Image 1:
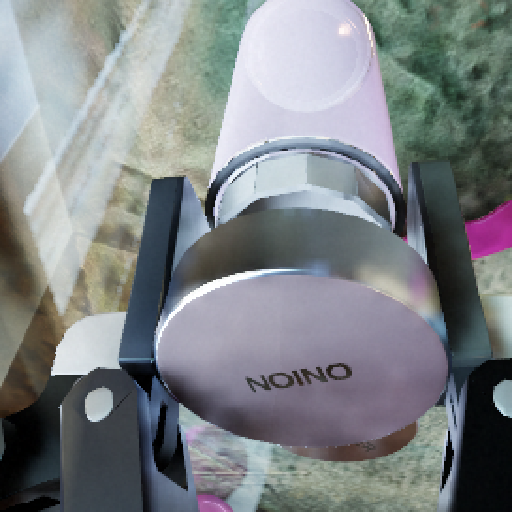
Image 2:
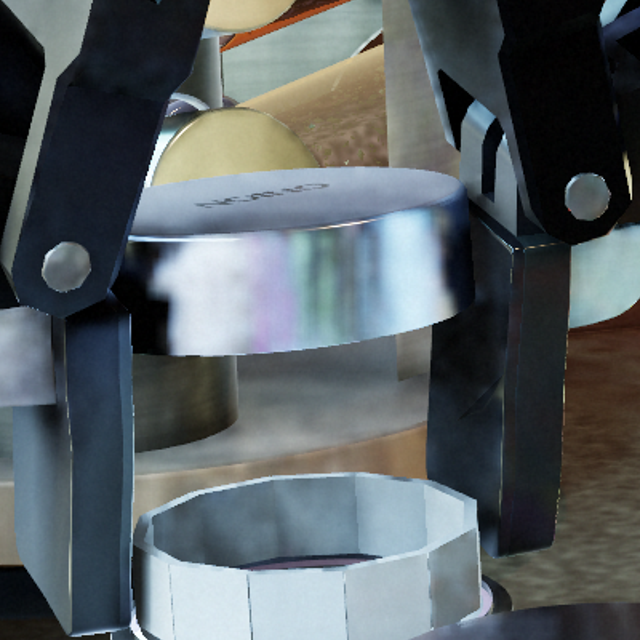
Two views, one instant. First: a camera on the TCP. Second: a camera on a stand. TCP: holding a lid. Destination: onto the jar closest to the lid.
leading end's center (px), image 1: (301, 309)
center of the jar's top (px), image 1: (303, 255)
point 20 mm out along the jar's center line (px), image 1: (301, 339)
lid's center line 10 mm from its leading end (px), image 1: (299, 360)
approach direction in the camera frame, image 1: [0.06, -0.67, 0.74]
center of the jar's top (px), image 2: (306, 521)
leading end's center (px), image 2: (274, 313)
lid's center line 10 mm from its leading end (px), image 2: (266, 222)
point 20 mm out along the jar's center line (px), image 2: (294, 339)
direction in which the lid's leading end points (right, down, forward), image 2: [0.07, 0.97, 0.21]
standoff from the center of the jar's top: 20.7 mm
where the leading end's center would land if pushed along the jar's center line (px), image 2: (287, 498)
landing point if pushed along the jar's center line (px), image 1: (303, 222)
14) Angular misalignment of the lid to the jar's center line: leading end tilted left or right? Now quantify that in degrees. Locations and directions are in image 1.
right, 1°
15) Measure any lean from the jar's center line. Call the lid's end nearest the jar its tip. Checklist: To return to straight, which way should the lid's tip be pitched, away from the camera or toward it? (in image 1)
The tip should be pitched 3° toward the camera.
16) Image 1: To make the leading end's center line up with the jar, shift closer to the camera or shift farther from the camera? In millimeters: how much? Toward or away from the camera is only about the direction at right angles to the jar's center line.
farther, 9.4 mm
